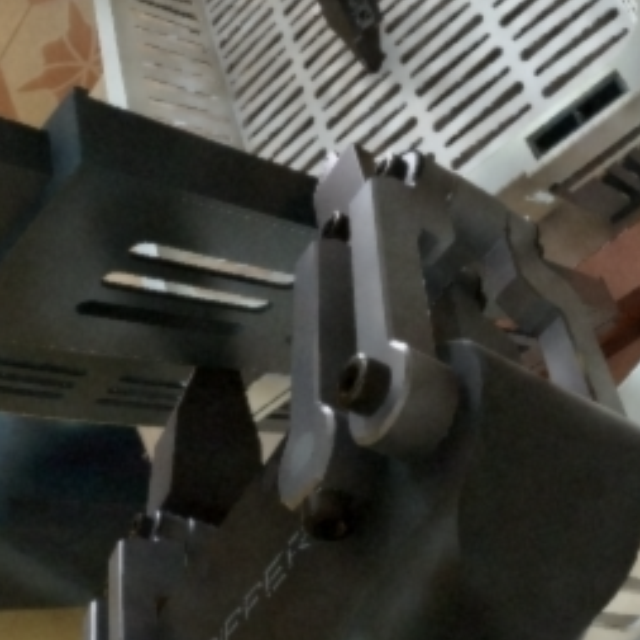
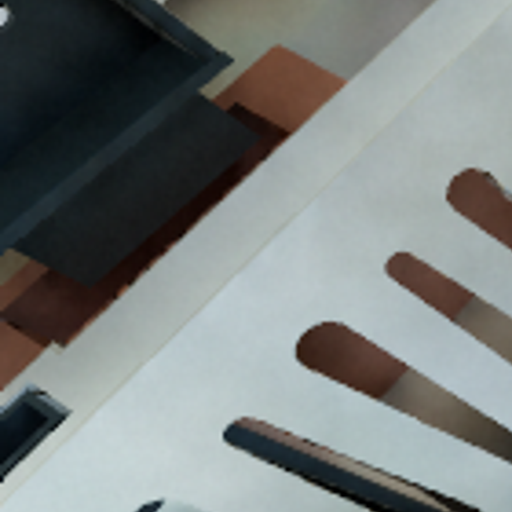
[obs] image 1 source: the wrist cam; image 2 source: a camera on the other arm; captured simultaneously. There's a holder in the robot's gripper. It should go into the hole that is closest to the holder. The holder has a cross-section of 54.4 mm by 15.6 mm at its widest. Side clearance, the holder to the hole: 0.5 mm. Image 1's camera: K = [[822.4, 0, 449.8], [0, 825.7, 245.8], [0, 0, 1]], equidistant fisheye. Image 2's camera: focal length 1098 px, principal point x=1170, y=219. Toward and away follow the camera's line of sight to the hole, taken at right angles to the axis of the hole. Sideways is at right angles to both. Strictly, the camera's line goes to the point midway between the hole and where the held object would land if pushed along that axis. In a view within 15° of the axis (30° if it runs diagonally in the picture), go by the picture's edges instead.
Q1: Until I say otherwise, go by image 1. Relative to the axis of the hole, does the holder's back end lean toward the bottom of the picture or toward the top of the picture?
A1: Down

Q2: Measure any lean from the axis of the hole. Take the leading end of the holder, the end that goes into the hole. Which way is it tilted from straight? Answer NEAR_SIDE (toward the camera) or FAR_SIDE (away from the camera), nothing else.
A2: FAR_SIDE

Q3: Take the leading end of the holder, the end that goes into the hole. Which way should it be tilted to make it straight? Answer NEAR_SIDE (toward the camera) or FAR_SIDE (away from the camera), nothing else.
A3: NEAR_SIDE

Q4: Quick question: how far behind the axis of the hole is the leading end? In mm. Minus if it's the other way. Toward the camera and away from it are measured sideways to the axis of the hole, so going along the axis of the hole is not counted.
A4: 6

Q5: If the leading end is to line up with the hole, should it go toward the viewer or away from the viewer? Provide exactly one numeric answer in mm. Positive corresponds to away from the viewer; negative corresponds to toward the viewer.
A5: -6
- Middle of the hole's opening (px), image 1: x=589, y=344
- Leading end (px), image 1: x=570, y=340
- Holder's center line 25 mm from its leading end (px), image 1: x=537, y=334
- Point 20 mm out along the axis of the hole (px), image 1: x=564, y=338
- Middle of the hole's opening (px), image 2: x=149, y=220
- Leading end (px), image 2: x=165, y=200
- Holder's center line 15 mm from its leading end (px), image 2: x=97, y=158
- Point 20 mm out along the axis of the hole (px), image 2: x=58, y=167
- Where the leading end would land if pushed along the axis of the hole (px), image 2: x=182, y=210
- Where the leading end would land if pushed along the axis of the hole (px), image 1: x=575, y=341

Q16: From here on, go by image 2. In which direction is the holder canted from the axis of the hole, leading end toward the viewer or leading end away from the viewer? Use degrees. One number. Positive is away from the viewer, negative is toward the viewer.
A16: -3

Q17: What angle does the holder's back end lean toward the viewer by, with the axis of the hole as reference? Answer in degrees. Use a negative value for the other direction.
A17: -3
